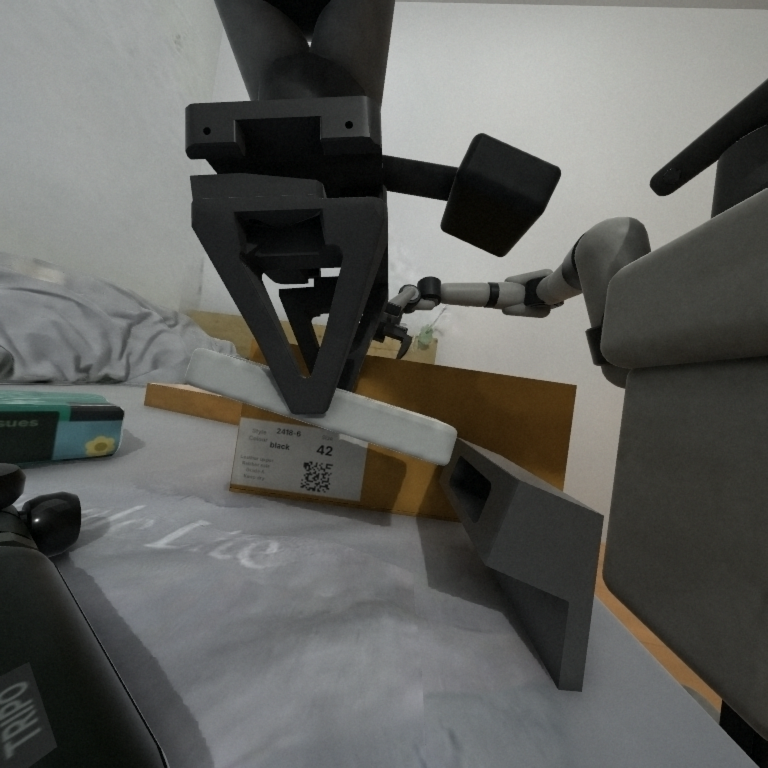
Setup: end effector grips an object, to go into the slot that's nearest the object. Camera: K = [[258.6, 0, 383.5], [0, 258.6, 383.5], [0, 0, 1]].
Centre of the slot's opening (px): [466, 483]
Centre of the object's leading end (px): [443, 440]
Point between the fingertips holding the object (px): [324, 409]
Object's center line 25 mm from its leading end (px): [396, 425]
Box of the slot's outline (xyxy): [448, 454, 493, 526]
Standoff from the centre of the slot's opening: 18 mm
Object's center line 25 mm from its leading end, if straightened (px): [397, 420]
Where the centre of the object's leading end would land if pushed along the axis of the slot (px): [478, 454]

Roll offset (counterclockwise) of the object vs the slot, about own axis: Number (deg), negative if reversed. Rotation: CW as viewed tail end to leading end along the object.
1

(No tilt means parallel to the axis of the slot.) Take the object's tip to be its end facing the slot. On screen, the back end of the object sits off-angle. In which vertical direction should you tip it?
Up

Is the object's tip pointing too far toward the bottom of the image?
No

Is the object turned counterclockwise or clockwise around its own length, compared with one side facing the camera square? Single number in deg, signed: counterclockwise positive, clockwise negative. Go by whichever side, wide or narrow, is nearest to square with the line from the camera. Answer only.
-5
